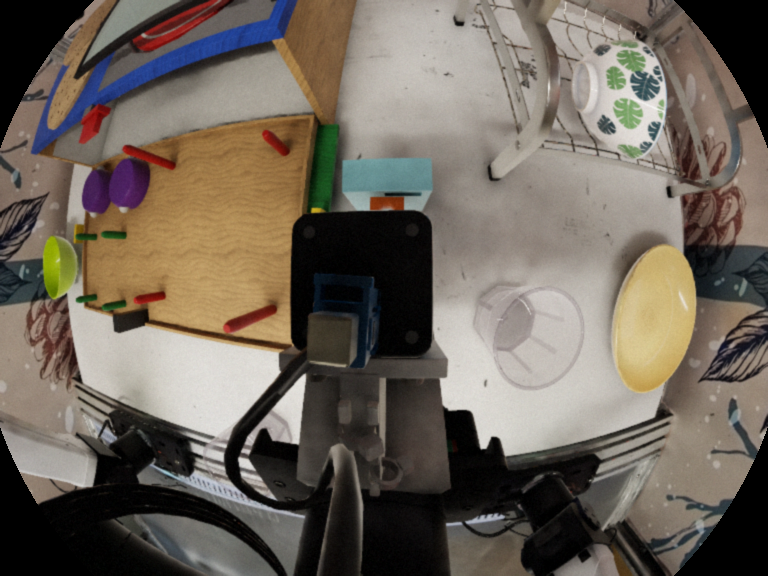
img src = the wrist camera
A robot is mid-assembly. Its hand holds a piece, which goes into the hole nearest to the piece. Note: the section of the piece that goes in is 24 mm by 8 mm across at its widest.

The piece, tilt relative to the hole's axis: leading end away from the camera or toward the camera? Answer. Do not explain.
away
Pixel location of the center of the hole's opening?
[403, 194]
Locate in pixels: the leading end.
[387, 198]
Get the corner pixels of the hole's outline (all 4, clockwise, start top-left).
[384, 192], [422, 192], [421, 195], [384, 196]
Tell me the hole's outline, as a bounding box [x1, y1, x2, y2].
[384, 192, 422, 196]
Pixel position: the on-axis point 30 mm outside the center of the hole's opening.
[404, 234]
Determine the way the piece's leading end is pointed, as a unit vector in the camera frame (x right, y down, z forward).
[0.01, -1.00, 0.01]
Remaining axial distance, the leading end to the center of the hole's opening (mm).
3.5 mm
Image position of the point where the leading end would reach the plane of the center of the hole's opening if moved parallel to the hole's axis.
[387, 193]
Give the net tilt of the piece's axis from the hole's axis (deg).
6°
